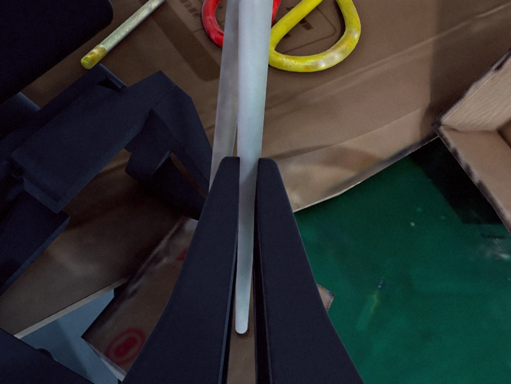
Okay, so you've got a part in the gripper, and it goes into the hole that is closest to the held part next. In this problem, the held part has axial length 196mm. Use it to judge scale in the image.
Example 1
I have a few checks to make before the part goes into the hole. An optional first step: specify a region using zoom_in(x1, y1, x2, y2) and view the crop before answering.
zoom_in(190, 284, 290, 384)
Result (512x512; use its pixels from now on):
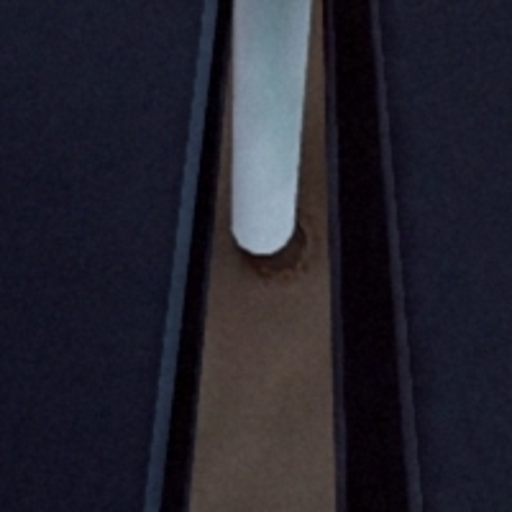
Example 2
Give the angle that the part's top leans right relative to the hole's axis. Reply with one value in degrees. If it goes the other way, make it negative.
-4
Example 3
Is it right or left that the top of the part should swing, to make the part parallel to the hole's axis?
Right
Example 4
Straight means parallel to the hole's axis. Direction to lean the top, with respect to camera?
Toward the camera.
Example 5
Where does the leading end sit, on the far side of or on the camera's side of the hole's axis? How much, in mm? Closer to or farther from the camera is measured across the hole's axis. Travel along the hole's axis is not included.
0.4 mm to the camera's side
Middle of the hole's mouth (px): [278, 242]
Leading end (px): [262, 225]
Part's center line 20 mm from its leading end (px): [266, 132]
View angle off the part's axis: 18°
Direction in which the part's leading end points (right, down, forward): [-0.04, 0.58, 0.81]
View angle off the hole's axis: 15°
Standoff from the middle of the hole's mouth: 4.9 mm
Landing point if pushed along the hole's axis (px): [258, 242]
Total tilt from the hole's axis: 4°
